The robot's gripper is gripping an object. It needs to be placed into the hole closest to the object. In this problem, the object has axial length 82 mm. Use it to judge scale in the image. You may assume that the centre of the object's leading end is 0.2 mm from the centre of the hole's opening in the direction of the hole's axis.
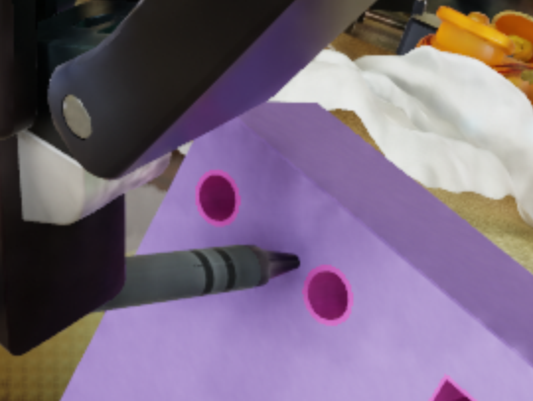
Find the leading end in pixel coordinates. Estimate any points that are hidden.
[295, 261]

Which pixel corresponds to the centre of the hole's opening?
[327, 296]

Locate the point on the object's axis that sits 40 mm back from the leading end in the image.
[142, 282]

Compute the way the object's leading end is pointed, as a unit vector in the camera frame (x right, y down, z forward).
[0.55, 0.00, 0.83]

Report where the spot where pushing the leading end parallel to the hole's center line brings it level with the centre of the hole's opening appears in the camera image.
[296, 261]

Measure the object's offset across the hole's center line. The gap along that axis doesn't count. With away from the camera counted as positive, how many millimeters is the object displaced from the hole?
6 mm

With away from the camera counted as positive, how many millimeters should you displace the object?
-6 mm

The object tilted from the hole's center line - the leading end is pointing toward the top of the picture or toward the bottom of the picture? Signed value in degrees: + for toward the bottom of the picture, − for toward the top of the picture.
-0.7

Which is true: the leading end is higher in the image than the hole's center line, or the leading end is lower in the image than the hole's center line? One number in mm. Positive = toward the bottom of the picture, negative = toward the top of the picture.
-7
